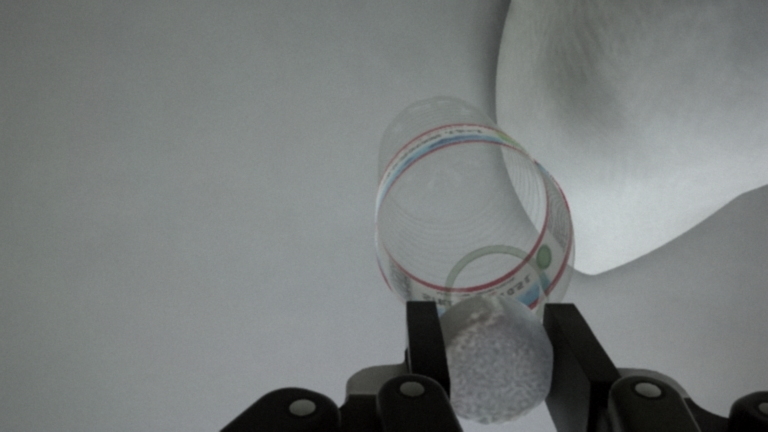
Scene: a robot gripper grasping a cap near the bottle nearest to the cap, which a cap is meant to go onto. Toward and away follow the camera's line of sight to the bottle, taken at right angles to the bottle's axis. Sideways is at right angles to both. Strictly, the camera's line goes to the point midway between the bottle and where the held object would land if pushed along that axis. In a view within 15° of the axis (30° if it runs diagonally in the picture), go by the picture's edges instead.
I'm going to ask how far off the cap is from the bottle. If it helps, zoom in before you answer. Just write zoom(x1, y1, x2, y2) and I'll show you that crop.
zoom(350, 192, 590, 432)
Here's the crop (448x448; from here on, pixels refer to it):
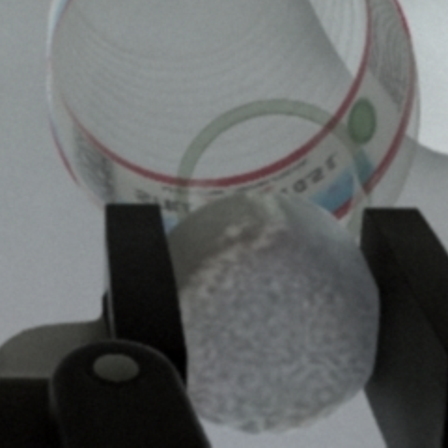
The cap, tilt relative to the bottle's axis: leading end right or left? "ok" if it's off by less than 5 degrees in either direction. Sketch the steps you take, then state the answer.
Leading end at (255, 293)
10 mm back along its center line: (268, 331)
If it were straight, that would be at (267, 332)
The difference has a component of 0.9 px right
At about 8.43 px/mm, that's 0.9 / 8.43 = 0.1 mm
Its back end leans asin(0.1 / 10) = 1° that way, so its leading end points left
=> ok
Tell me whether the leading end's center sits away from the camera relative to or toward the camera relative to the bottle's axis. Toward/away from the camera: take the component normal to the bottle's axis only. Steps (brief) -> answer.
Leading end at (255, 293), bottle at (286, 225)
Gap along the axis ≈ 10.3 mm
Pushed straight on, it lands at (243, 257)
Its miss has a component of 17.3 px away from the camera
Scale that way ≈ 6.84 px/mm
Offset = 17.3 / 6.84 = 2.5 mm
=> away
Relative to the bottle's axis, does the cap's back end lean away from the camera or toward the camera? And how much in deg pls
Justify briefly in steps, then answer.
If it were straight, the cap would be seen about 28° from end-on
It's seen about 28° from end-on
Its back end leans 28 - 28 = 0°
=> 0 degrees
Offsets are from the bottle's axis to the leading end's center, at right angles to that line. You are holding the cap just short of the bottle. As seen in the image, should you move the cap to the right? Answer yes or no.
Yes
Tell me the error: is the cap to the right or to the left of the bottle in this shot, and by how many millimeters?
To the left, 6.8 millimeters
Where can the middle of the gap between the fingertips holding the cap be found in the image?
(254, 275)
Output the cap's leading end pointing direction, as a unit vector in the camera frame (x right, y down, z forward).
[-0.01, -0.27, 0.96]
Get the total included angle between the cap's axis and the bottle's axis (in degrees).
1 degree
